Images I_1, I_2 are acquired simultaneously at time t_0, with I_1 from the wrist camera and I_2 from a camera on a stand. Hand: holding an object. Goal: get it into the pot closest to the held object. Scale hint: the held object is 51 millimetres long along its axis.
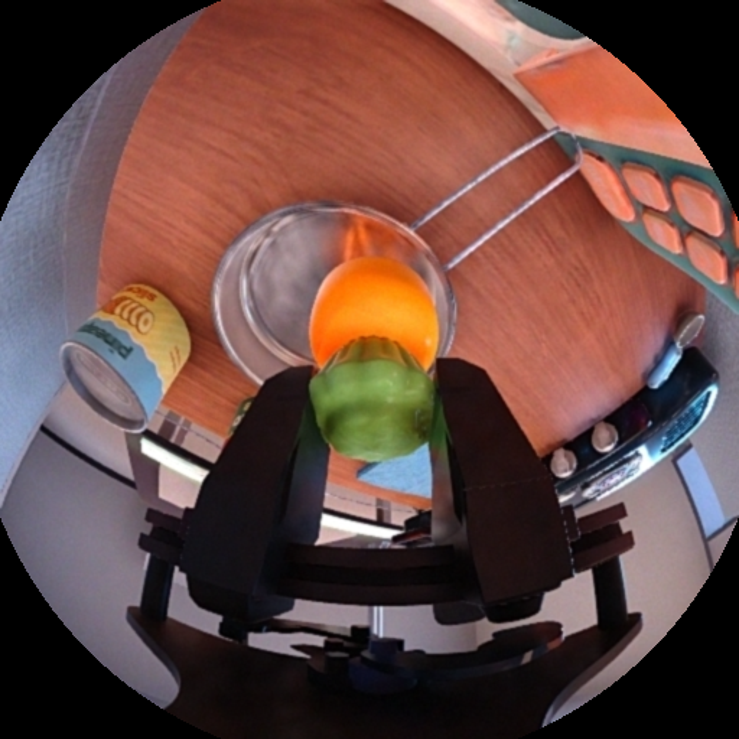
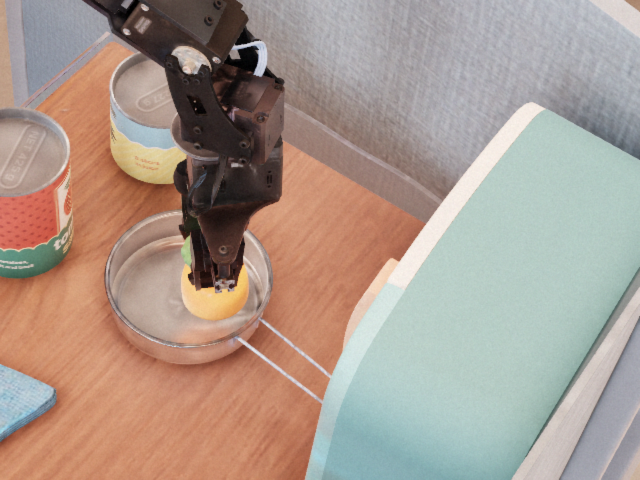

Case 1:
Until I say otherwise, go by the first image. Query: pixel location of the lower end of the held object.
[374, 306]

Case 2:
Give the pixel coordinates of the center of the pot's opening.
[328, 331]

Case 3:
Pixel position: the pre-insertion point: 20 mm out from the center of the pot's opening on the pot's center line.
[320, 366]

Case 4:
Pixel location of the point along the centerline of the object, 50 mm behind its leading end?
[372, 442]

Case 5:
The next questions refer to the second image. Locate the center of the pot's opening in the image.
[189, 275]

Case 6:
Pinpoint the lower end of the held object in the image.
[215, 294]

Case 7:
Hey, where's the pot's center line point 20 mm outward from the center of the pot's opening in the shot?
[190, 255]

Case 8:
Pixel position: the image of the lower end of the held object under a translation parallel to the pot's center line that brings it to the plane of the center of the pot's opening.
[215, 299]

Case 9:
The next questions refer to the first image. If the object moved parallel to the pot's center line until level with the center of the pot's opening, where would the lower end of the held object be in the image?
[374, 299]

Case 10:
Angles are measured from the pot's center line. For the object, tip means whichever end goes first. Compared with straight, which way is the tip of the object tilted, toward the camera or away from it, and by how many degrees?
Toward the camera, 5°

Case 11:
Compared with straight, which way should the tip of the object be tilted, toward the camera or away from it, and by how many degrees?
Away from the camera, 5°

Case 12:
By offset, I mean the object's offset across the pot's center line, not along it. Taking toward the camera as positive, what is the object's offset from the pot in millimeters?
16 mm

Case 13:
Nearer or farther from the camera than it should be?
nearer
